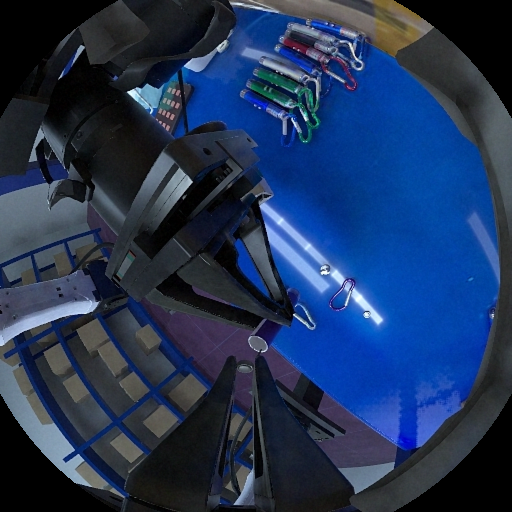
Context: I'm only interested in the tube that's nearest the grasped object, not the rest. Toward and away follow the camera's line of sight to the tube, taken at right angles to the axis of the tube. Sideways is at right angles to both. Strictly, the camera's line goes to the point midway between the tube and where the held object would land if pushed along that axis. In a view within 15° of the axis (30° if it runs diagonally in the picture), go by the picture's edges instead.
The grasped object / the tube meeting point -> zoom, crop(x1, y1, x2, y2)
crop(210, 320, 310, 420)
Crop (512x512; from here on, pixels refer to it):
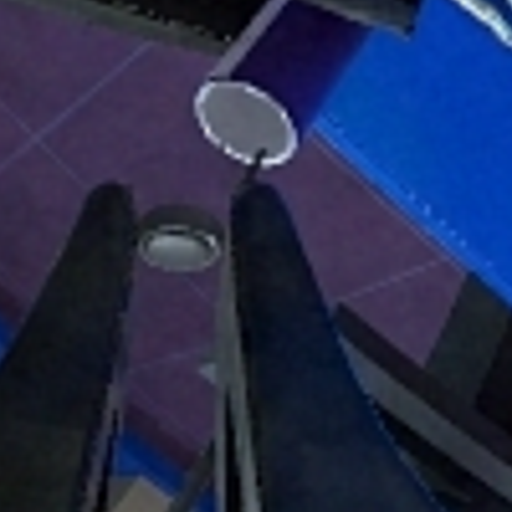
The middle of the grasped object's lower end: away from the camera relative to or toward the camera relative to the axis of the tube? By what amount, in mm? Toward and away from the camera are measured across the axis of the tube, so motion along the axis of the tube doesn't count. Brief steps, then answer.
Leading end at (180, 226), tube at (245, 123)
Gap along the axis ≈ 13.5 mm
Pushed straight in, it lands at (242, 146)
Its miss has a component of 20.0 px away from the camera
Scale that way ≈ 5.45 px/mm
Offset = 20.0 / 5.45 = 3.7 mm
So: away, 3.7 mm
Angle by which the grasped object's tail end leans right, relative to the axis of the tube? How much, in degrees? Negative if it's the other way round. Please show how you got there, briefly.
Leading end at (180, 226)
10 mm back along its center line: (174, 306)
If it were straight, that would be at (127, 292)
The difference has a component of 45.2 px right
At about 10.27 px/mm, that's 45.2 / 10.27 = 4.4 mm
Its tail end leans asin(4.4 / 10) = 26° that way, so its leading end points left
So: +26
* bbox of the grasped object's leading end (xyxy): [137, 202, 222, 250]
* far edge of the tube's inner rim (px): (227, 146)
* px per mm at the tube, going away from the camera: 5.6
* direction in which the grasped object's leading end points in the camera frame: [0.02, -0.39, 0.92]
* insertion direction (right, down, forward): [0.48, -0.31, 0.82]
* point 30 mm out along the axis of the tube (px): (88, 318)
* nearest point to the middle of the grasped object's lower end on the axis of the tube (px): (181, 204)
